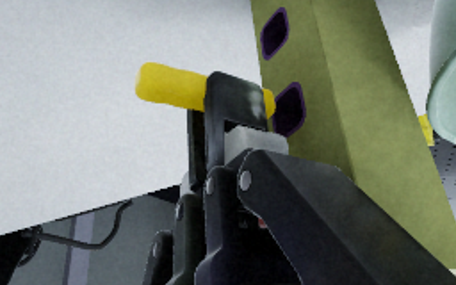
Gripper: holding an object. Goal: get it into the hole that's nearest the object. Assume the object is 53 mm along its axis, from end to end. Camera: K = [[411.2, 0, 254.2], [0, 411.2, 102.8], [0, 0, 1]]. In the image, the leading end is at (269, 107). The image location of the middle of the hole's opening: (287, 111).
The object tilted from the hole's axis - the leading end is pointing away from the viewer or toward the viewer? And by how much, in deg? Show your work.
If it were straight, the object would be seen about 58° from end-on
It's seen about 58° from end-on
Its tail end leans 58 - 58 = 0°
Answer: 0 deg
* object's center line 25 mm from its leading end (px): (212, 95)
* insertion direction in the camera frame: [0.84, 0.21, 0.49]
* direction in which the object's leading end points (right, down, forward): [0.85, 0.19, 0.50]

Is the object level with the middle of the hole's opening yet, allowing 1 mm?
no
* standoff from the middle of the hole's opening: 6.9 mm
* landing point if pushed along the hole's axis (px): (283, 111)
